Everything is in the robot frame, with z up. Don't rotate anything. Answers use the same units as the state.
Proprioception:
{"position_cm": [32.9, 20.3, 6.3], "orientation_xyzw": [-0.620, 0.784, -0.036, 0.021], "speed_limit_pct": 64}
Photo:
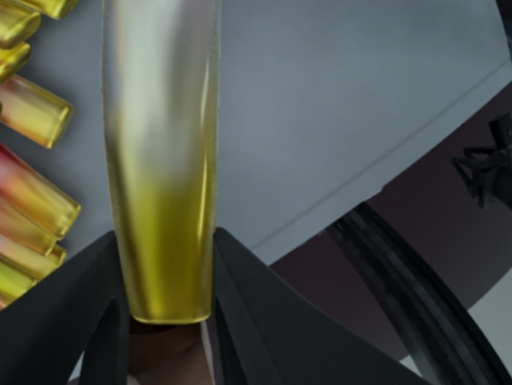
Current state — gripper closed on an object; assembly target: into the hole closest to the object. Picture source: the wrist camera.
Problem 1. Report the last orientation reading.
[-0.620, 0.784, -0.036, 0.021]
